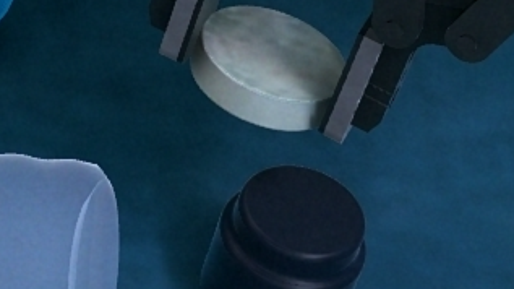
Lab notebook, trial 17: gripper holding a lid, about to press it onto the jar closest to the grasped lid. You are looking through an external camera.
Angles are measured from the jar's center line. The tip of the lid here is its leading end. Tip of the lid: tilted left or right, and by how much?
Left by 2°
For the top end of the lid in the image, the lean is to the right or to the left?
right
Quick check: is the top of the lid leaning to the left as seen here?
No.
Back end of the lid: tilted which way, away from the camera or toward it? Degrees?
Away from the camera, 8°
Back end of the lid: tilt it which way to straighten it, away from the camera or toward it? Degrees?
Toward the camera, 8°
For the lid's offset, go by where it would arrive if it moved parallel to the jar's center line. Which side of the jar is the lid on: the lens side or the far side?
the far side
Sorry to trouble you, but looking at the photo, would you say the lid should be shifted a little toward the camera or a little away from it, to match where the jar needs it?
toward
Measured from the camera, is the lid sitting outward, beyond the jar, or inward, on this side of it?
Outward
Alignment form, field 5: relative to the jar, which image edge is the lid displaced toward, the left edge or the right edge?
Left edge
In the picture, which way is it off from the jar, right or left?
left
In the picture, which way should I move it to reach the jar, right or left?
right
